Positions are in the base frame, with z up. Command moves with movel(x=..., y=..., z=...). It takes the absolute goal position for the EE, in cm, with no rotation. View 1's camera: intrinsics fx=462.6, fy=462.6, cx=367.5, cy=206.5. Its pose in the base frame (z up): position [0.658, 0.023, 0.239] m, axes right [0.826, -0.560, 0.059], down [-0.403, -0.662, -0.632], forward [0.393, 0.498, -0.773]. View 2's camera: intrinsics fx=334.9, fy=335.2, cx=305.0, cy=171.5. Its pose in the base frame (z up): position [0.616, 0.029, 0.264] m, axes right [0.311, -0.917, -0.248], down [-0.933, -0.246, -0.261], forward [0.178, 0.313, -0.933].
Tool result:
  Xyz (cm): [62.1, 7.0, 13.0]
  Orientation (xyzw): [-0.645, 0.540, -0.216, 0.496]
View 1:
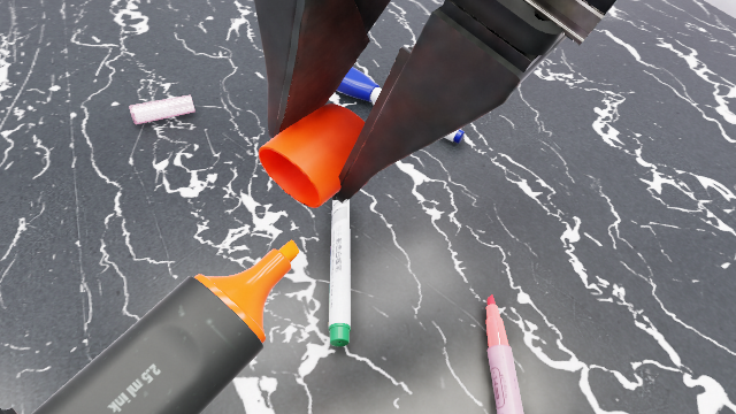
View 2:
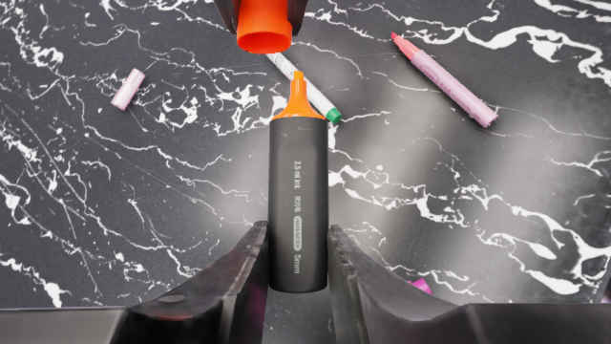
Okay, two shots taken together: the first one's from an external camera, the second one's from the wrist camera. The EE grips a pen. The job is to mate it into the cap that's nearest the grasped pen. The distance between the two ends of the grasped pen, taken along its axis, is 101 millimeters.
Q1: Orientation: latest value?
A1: [-0.645, 0.540, -0.216, 0.496]
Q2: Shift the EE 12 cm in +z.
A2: movel(x=62.1, y=7.0, z=25.0)
